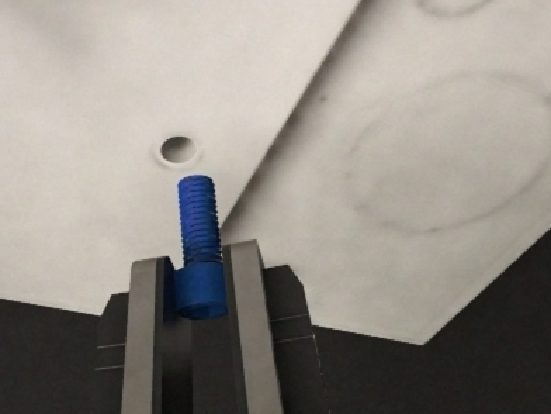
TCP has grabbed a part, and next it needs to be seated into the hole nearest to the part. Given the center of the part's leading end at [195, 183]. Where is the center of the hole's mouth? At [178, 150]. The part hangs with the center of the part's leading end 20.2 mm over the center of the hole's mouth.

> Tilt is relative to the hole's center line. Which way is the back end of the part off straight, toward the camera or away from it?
Away from the camera, by 19°.
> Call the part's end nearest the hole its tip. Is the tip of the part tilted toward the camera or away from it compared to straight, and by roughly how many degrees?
Toward the camera, 19°
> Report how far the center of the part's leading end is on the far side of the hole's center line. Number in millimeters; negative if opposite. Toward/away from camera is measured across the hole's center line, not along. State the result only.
-8.2
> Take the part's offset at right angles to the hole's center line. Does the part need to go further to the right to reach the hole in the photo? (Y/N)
N
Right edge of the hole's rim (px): [196, 149]
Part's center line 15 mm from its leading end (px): [201, 248]
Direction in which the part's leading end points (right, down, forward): [-0.08, -0.84, 0.54]
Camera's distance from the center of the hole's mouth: 16.0 cm
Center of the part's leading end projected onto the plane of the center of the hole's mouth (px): [190, 124]
